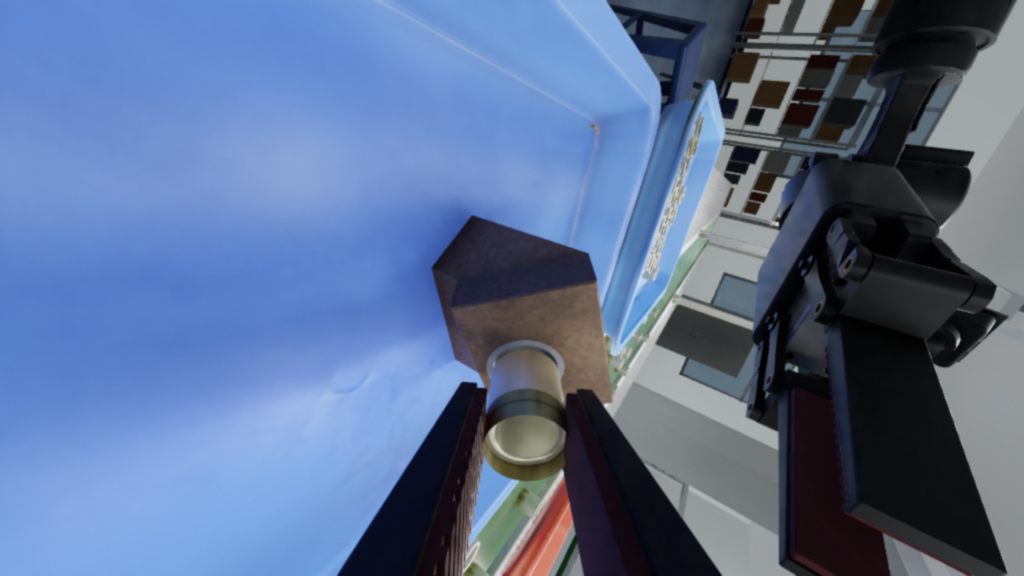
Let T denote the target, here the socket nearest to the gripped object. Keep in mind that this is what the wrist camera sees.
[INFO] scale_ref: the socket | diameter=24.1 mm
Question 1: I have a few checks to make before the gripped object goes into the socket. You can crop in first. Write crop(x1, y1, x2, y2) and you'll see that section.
crop(400, 270, 650, 520)
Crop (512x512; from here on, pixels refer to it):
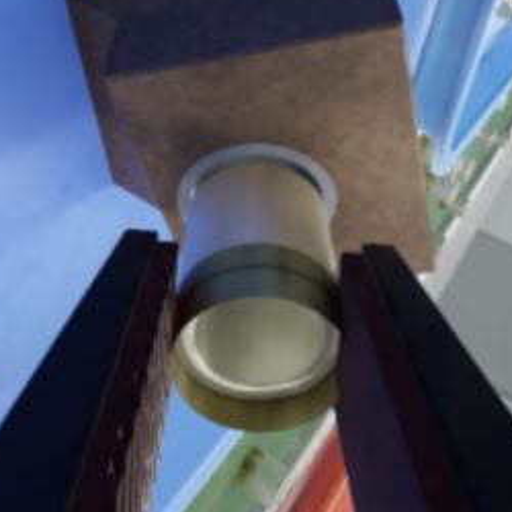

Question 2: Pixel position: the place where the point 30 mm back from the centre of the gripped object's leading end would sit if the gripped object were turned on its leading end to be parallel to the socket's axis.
[258, 400]

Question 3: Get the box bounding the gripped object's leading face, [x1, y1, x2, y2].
[186, 162, 326, 277]

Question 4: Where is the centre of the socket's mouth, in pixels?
[256, 202]

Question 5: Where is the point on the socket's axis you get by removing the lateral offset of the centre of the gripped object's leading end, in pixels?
[257, 245]

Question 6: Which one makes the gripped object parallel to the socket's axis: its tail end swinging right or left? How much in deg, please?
left, 0.4 degrees

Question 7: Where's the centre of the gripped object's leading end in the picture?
[256, 222]

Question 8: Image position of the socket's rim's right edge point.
[323, 202]

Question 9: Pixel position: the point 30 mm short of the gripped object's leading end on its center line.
[259, 368]

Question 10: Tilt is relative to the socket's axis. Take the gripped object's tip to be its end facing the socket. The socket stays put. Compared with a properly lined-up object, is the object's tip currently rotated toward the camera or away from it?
The tip is rotated 12.2° away from the camera.

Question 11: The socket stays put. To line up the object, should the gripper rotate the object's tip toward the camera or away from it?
Rotate the tip 12.2° toward the camera.

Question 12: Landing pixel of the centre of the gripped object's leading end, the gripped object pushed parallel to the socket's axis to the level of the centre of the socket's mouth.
[256, 180]

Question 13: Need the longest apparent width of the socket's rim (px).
133 px

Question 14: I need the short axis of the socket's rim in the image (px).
92 px

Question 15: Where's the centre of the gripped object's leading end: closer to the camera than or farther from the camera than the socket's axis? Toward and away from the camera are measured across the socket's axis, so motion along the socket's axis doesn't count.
closer

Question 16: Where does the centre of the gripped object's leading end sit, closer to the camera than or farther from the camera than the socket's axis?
closer
